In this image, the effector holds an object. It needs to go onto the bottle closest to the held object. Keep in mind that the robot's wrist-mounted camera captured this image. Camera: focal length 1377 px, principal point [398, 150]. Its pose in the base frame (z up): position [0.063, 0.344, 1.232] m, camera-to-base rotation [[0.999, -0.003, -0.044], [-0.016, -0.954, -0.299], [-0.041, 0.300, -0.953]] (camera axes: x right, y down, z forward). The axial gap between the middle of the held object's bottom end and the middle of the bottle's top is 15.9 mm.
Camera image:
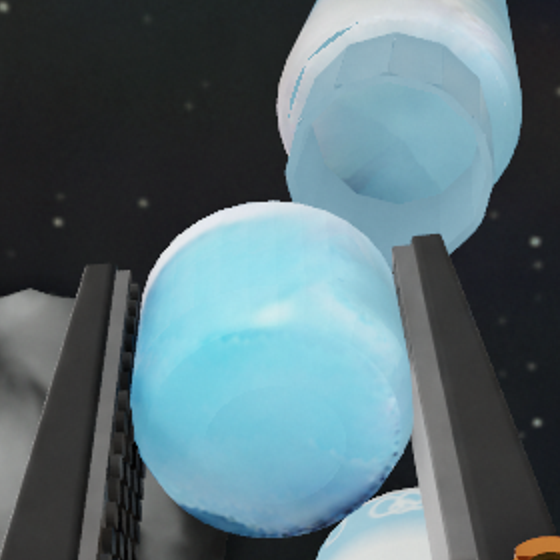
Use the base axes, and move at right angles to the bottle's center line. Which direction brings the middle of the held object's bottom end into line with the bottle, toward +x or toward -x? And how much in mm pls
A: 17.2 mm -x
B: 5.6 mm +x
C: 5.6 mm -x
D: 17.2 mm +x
D
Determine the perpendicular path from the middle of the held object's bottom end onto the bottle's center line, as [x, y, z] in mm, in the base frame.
[17.2, 17.1, 0.0]
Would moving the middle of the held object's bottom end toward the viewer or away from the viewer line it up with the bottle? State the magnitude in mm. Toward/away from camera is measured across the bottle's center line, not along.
toward, 20.9 mm
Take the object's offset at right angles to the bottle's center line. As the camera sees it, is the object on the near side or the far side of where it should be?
the far side
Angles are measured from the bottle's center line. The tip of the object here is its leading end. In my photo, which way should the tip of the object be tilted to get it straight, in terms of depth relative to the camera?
Away from the camera
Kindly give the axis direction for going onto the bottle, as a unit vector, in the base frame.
[0.00, 0.00, -1.00]
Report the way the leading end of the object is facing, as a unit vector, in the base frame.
[-0.14, 0.11, -0.98]
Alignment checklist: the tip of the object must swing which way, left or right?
right
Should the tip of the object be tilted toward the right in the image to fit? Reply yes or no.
yes
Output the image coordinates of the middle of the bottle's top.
[389, 175]
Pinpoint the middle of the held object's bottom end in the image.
[271, 317]
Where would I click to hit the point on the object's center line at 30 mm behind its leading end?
[275, 435]
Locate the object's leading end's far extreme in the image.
[246, 424]
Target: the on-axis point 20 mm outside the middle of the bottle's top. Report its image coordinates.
[382, 219]
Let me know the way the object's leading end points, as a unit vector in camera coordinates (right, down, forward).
[-0.10, -0.40, 0.91]
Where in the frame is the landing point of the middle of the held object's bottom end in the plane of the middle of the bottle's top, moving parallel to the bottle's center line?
[284, 276]
